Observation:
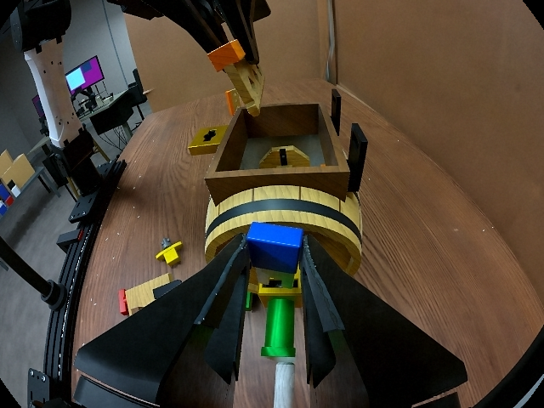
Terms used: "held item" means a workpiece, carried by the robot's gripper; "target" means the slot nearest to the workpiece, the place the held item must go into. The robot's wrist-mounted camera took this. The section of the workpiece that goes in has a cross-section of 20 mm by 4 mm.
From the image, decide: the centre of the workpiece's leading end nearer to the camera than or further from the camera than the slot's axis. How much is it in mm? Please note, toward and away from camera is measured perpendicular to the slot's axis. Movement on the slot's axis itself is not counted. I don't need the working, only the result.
3.0 mm nearer

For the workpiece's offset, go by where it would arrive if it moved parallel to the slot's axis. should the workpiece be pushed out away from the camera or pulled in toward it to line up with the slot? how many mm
pushed out away from the camera, 3.0 mm

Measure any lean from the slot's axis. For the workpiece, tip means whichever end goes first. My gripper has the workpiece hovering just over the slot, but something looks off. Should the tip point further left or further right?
Further right.

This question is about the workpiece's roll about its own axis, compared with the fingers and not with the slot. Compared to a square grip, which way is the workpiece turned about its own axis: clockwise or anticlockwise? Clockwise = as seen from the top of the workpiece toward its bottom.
Clockwise

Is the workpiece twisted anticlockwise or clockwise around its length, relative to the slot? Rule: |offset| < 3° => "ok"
Clockwise

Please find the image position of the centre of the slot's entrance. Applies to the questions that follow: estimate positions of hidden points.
[280, 283]

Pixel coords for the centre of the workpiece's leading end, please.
[275, 284]

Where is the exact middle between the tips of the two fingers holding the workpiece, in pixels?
[275, 245]

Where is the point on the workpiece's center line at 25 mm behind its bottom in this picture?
[275, 264]

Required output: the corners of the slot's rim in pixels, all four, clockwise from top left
[263, 279], [297, 279], [297, 287], [262, 287]

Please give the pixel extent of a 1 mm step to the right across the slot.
1.6

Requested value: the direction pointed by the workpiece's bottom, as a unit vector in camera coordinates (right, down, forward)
[0.02, 0.70, 0.71]

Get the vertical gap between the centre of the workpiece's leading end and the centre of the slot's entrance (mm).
5.8

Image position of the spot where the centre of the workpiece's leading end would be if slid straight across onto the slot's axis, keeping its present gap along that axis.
[279, 279]

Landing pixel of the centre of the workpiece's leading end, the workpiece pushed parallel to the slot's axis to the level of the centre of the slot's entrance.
[276, 288]

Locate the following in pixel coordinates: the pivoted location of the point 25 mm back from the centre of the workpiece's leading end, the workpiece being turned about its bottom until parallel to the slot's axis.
[271, 265]
